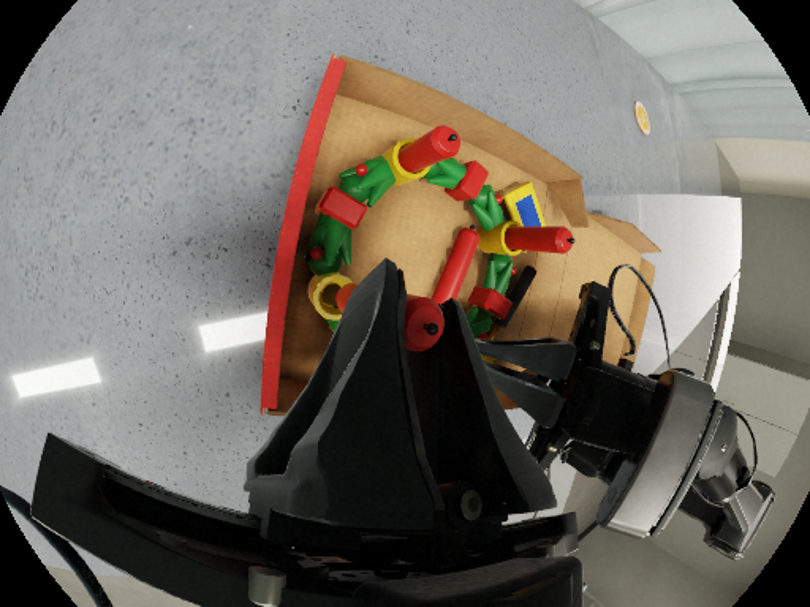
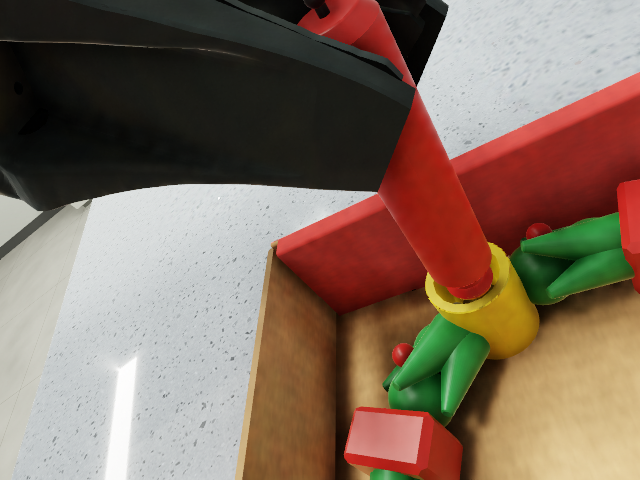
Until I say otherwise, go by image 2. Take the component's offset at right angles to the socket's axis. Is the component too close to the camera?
Yes.
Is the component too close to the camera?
Yes.
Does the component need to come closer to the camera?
No.
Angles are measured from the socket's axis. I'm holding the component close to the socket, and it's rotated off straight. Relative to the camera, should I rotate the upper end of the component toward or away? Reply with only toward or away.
away
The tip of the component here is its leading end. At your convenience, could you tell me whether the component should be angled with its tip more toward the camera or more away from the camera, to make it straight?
Toward
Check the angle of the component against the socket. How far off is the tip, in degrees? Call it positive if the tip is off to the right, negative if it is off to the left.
-3°
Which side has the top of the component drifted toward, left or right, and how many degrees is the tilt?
Right, 3°
